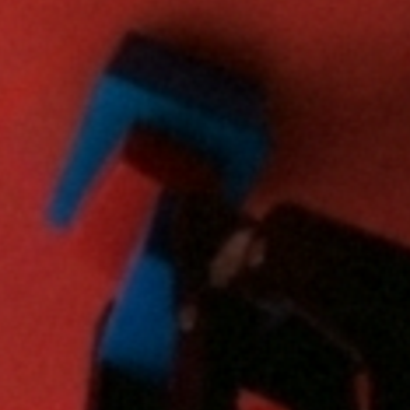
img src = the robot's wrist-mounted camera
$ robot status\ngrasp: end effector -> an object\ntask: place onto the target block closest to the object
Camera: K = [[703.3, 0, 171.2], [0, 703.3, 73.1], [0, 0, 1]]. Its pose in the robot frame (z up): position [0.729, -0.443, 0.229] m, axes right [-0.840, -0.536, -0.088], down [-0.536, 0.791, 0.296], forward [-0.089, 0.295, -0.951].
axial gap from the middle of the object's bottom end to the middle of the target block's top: 0.3 cm
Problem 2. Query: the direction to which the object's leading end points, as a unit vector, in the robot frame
[-0.02, 0.00, -1.00]
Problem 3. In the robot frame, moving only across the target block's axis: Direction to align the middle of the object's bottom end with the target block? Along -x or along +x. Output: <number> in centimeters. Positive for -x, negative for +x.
-1.4
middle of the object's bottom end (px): (197, 259)
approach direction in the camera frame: [0.09, -0.30, 0.95]
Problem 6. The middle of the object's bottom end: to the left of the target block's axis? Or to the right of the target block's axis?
right
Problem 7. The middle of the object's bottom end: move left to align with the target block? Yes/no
yes
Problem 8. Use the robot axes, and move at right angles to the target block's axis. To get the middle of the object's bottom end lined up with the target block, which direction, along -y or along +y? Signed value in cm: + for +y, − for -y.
0.4
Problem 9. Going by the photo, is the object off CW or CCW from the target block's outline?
It's off 11° CCW.
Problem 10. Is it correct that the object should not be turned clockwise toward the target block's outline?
No
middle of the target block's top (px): (140, 236)
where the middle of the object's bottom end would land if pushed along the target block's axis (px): (198, 252)
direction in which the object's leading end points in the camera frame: [0.11, -0.29, 0.95]
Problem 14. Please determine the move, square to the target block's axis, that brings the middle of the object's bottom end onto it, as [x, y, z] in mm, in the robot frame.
[13.6, 4.3, 0.0]
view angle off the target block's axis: 31 deg
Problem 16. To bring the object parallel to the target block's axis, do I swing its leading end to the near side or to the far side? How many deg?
0 deg
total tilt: 1 deg
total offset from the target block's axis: 1.4 cm
